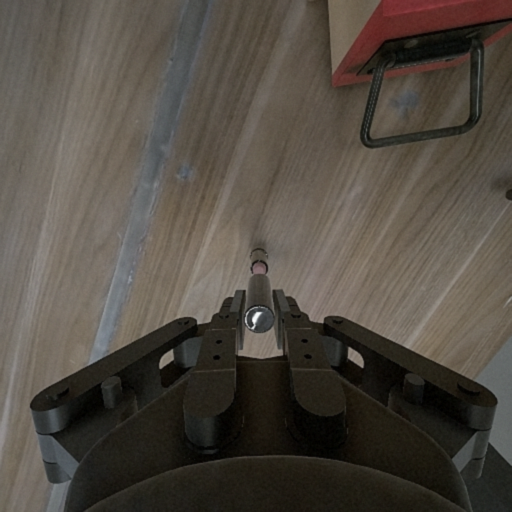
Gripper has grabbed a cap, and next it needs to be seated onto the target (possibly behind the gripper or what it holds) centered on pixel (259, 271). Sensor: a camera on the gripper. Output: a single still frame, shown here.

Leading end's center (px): [259, 284]
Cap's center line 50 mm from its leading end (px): [259, 314]
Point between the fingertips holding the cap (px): [259, 307]
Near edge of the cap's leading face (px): [259, 273]
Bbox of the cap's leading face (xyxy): [248, 273, 271, 295]
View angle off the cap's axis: 21°
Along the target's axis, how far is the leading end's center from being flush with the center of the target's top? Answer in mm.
Can't tell exactly at this size: about 0 to 16 mm. A closer look would settle it.
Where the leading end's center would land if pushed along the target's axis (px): [259, 278]
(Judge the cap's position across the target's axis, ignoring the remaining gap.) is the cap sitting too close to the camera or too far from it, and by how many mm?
too far from the camera, 7.1 mm
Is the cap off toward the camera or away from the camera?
away from the camera
